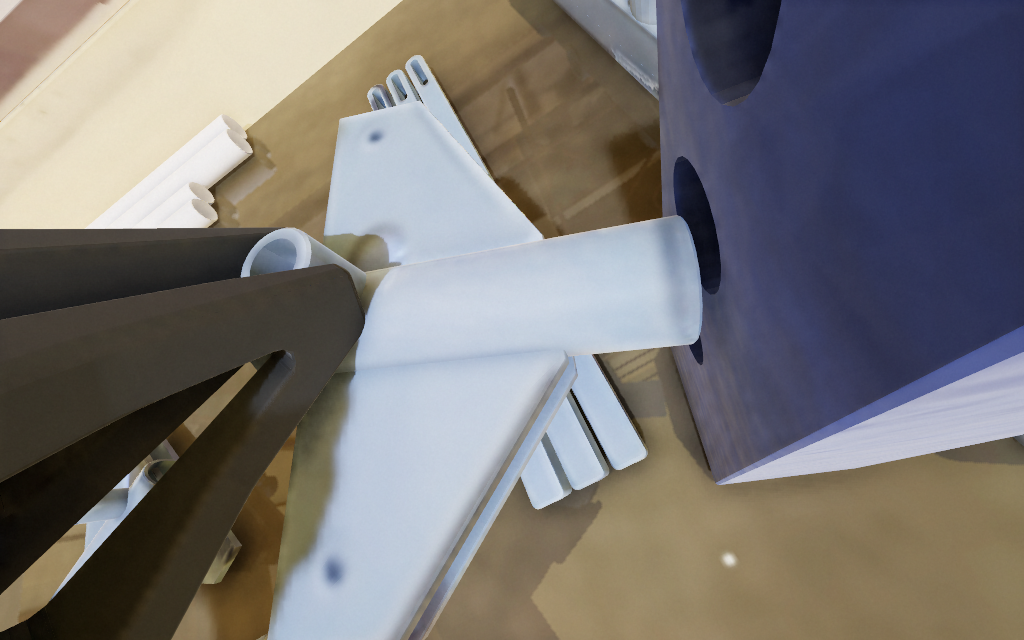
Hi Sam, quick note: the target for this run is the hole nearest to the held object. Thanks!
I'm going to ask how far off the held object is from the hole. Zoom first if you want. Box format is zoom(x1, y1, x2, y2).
zoom(150, 60, 730, 640)
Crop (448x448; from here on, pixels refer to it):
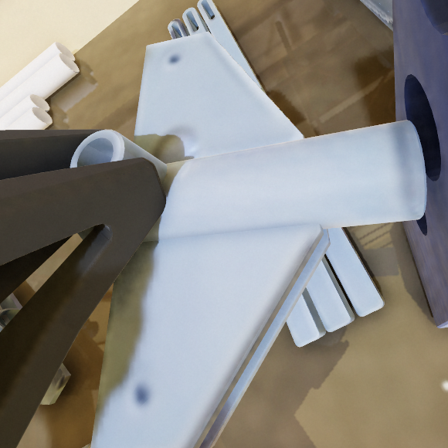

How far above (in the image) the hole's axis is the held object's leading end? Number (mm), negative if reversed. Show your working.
Leading end at (414, 169), hole at (420, 129)
Gap along the axis ≈ 3.3 mm
Pushed straight in, it lands at (429, 165)
Its miss has a component of 37.2 px down in the image
Scale that way ≈ 4.42 px/mm
Offset = 37.2 / 4.42 = 8.4 mm
Answer: -8.4

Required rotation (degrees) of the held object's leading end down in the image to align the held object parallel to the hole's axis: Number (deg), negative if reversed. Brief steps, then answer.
Leading end at (414, 169)
50 mm back along its center line: (218, 197)
If it were straight, that would be at (224, 220)
The difference has a component of 23.2 px up in the image
At about 3.61 px/mm, that's 23.2 / 3.61 = 6.4 mm
Its rear end leans asin(6.4 / 50) = 7° that way, so its leading end points down in the image
Answer: -7

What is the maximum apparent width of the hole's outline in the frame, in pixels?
110 px

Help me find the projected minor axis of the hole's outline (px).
27 px

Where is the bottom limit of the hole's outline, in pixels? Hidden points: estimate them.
(434, 181)

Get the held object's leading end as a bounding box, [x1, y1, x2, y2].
[403, 119, 427, 219]

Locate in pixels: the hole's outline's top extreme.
(406, 76)

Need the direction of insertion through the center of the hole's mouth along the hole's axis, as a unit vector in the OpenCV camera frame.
[0.93, -0.25, -0.27]

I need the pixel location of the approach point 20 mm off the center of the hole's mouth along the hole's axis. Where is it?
(333, 155)

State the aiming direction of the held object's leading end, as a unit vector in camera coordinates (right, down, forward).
[0.96, -0.13, -0.25]

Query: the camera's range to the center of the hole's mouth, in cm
7.4 cm
